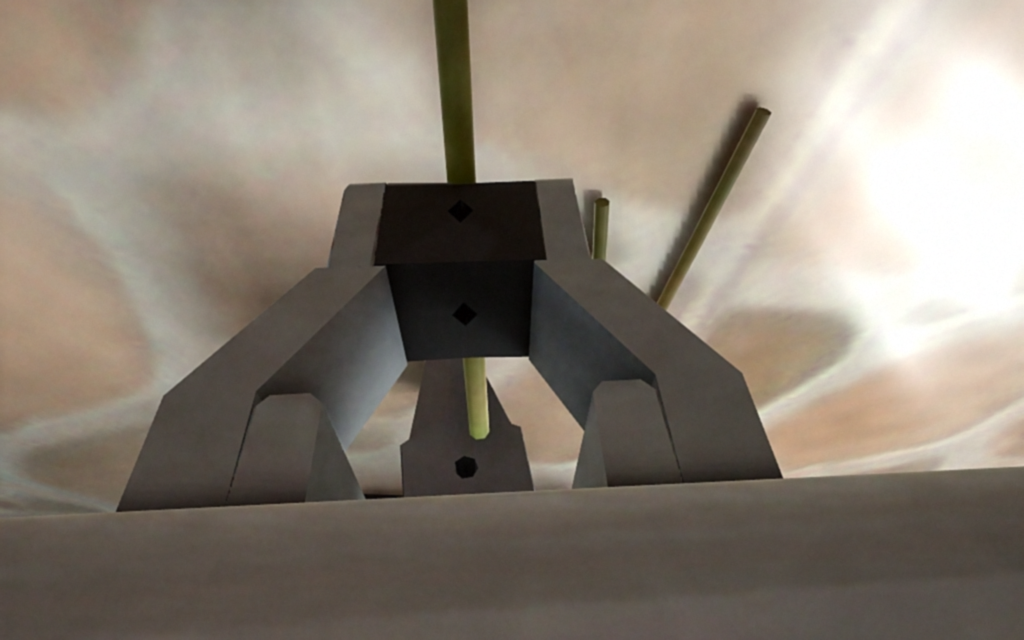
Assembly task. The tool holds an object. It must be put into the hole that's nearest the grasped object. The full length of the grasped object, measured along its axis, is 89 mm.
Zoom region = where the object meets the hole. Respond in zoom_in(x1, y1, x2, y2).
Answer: zoom_in(360, 330, 580, 550)
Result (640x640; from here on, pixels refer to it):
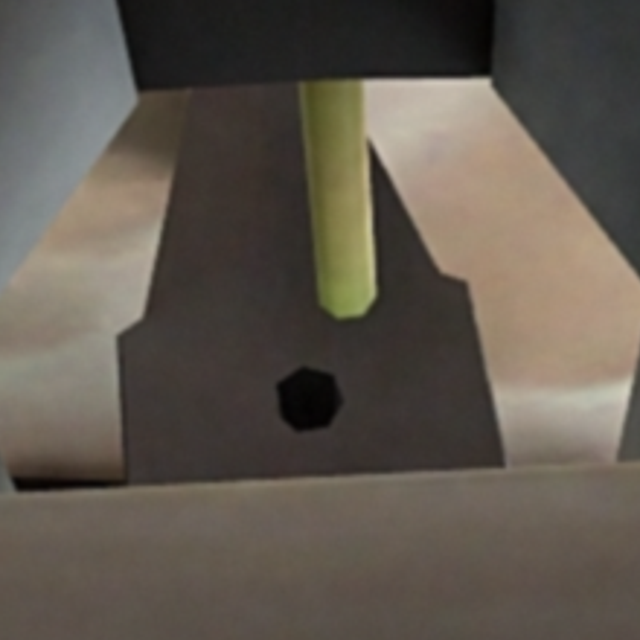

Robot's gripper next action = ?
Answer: Swing the object's tail end 5° towards the camera, pivoting on its leading end. Shift the object 3 mm left and 3 mm towards the camera. Then push it straight in.
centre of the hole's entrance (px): [308, 399]
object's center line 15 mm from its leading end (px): [337, 158]
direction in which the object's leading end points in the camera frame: [0.00, 0.71, 0.71]
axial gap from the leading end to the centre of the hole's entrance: 10 mm
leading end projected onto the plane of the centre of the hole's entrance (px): [350, 360]
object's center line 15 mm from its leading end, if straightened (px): [341, 174]
